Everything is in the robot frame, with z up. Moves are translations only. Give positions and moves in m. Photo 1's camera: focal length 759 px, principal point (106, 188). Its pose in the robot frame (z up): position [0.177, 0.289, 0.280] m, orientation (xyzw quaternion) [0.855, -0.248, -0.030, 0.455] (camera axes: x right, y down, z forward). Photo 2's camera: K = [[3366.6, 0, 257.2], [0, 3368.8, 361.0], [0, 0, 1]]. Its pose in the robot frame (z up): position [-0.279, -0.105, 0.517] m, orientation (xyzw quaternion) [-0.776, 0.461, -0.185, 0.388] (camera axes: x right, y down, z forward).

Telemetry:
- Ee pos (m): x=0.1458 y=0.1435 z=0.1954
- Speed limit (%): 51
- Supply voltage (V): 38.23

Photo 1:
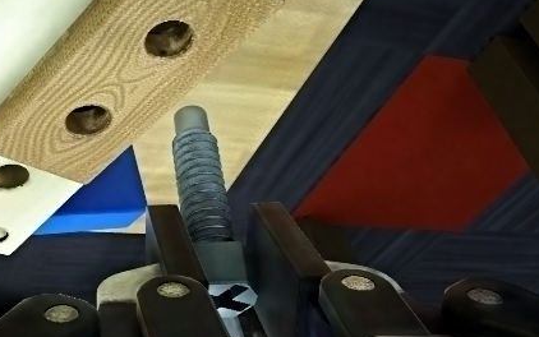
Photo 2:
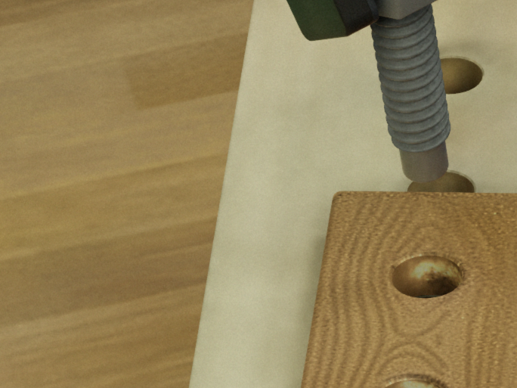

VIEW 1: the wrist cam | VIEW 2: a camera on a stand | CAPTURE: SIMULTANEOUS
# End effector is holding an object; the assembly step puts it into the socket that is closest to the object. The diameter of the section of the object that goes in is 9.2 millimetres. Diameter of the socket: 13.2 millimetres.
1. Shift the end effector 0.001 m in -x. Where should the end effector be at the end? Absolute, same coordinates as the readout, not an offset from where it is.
x=0.1448 y=0.1435 z=0.1954
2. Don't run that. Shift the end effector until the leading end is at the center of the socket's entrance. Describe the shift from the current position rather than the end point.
x=0.0012 y=0.0016 z=-0.0257
